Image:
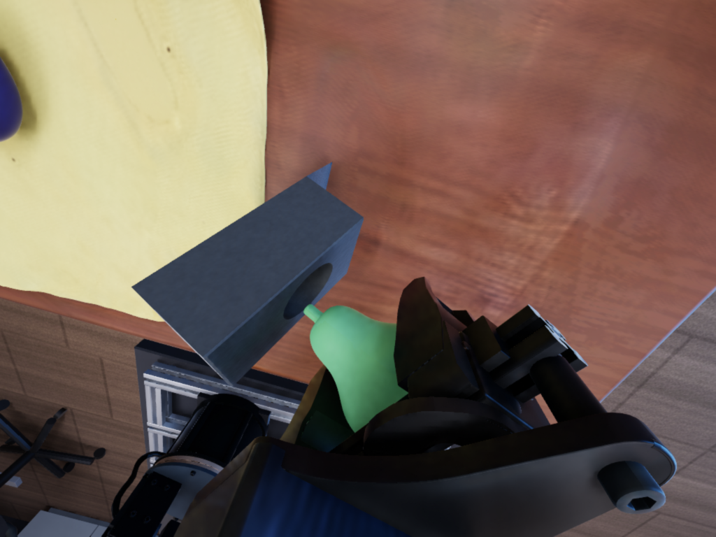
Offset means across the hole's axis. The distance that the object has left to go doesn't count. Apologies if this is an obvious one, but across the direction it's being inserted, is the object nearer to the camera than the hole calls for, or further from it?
nearer
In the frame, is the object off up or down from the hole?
down
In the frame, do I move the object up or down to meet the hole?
up
